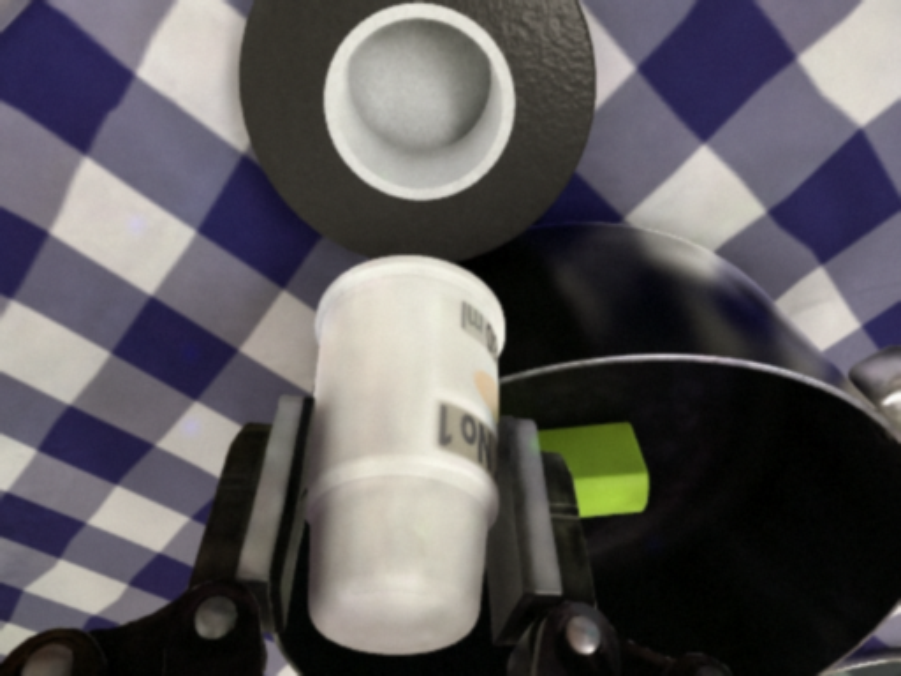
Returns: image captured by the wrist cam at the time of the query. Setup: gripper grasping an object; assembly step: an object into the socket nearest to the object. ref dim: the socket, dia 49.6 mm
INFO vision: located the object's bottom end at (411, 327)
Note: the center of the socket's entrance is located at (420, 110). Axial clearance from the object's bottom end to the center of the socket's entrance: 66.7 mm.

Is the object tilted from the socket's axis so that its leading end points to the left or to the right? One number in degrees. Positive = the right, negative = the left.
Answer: +1.8

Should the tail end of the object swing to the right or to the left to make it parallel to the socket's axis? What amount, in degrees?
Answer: 1.8° right

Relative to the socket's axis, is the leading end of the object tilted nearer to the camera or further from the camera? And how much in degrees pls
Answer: 10.7° nearer

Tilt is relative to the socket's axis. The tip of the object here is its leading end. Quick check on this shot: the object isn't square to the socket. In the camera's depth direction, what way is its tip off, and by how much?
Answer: Toward the camera, 10.7°

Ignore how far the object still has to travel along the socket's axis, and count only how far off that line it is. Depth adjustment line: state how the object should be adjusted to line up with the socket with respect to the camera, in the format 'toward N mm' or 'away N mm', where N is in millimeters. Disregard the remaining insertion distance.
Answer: toward 33.7 mm
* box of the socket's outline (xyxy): [336, 18, 502, 188]
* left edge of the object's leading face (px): (317, 324)
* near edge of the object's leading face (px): (410, 253)
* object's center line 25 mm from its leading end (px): (406, 409)
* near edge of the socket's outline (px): (421, 18)
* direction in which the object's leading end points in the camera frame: [0.00, -0.71, 0.70]
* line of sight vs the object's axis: 44.7°
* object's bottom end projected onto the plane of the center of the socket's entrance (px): (413, 214)
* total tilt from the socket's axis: 10.8°
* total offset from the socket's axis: 33.8 mm
